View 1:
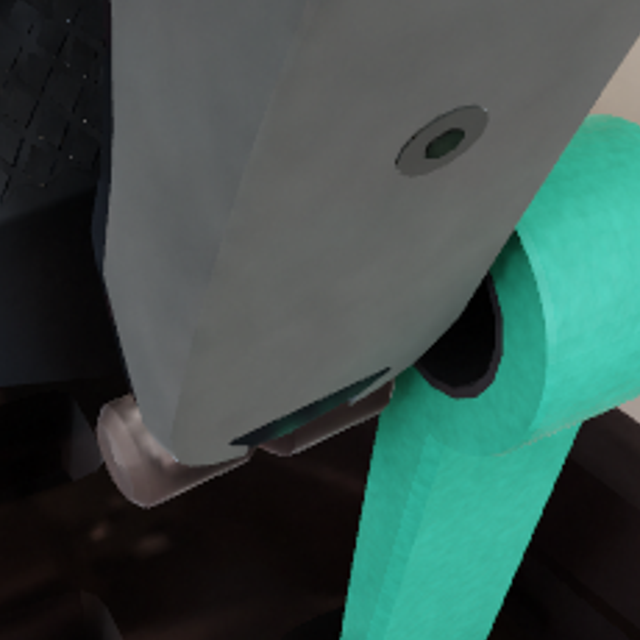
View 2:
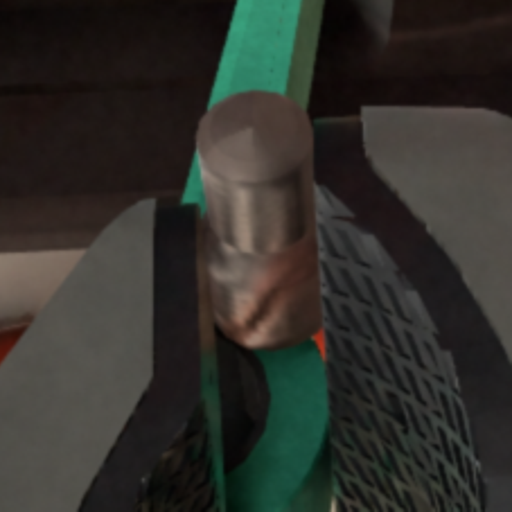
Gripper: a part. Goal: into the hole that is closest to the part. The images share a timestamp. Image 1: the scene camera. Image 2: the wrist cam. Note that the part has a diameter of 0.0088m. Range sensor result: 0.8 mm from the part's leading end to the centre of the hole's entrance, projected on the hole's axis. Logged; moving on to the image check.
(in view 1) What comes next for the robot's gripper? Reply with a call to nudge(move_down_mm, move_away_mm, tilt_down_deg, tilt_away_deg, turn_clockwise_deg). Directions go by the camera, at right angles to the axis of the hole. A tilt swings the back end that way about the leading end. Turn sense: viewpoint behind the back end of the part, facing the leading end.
nudge(-1.2, -9.4, -5, -3, 0)
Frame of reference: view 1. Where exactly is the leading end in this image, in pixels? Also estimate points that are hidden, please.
(366,349)
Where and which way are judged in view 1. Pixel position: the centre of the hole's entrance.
(440,307)
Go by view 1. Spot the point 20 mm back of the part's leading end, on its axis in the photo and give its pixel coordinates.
(118,460)
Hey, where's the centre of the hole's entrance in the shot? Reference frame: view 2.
(178,402)
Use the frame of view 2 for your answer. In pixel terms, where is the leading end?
(273,303)
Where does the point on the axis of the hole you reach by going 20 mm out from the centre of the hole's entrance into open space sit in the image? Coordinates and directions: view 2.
(143,268)
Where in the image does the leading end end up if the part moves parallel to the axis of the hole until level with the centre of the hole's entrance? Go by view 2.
(273,308)
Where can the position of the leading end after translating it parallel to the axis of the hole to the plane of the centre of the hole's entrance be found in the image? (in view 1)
(376,346)
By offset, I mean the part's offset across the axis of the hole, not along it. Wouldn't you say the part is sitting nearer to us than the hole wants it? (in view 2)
No
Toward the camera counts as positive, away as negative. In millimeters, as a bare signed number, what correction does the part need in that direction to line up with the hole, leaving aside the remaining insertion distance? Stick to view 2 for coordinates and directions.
5.6
